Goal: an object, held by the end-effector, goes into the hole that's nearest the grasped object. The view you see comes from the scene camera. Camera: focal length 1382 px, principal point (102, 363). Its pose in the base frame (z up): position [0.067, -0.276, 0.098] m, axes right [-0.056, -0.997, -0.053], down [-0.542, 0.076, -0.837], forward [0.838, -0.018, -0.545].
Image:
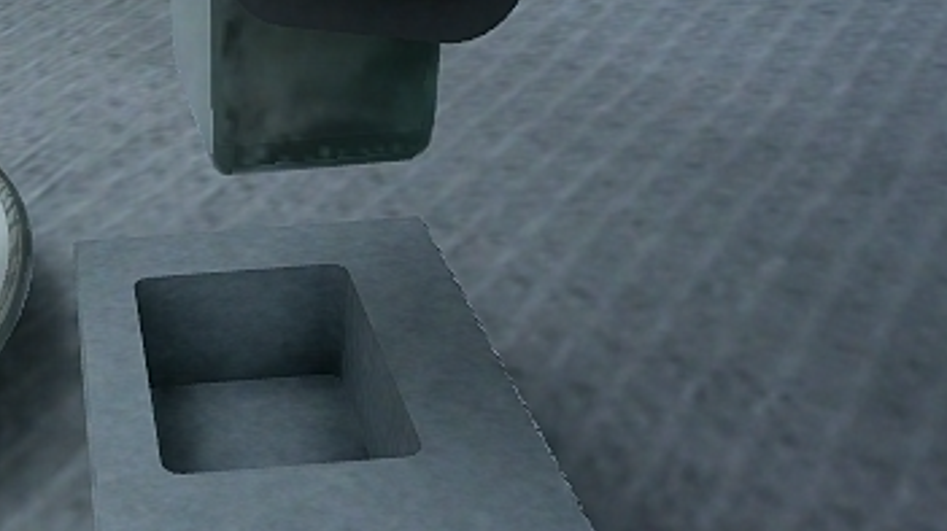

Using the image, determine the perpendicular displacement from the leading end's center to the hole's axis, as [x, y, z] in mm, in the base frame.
[0.1, 2.2, 0.0]
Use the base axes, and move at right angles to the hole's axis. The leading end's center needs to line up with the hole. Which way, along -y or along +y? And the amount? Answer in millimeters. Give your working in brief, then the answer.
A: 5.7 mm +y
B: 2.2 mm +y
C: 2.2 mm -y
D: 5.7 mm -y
Move right ≈ -2.2 mm, along [-0.17, -0.99, 0.00]
Move to the far side ≈ -0.2 mm, along [0.99, -0.17, 0.00]
y: -2.2 × -0.99 + -0.2 × -0.17 = 2.2 mm
Final answer: B
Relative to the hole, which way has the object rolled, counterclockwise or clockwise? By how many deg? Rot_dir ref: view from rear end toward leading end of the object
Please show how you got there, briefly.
Across its leading end, its midline runs from (191, 122) to (389, 105)
Matched to the hole, that would run from (191, 121) to (389, 105)
So it's rolled about 1° counterclockwise
Final answer: Counterclockwise, 1°
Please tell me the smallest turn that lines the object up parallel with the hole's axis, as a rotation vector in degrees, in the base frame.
[0, -1, 0]
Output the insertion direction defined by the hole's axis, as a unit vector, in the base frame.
[0.00, 0.00, -1.00]
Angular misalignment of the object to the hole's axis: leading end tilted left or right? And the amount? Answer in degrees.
0°
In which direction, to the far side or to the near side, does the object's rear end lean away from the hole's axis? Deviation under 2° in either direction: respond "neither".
neither
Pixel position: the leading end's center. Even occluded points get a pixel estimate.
(290, 113)
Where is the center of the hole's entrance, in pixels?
(263, 357)
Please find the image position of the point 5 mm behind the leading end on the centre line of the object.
(291, 61)
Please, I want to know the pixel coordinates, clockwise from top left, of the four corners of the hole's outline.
(132, 278), (344, 262), (426, 455), (162, 475)
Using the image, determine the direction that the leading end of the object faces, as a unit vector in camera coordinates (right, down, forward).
[0.06, 0.84, 0.53]
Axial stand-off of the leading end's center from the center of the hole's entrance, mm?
26.6 mm
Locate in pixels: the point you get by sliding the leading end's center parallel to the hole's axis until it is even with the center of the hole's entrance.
(285, 356)
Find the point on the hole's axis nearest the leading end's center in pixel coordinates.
(266, 114)
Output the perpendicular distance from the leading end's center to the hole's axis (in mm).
2.2 mm
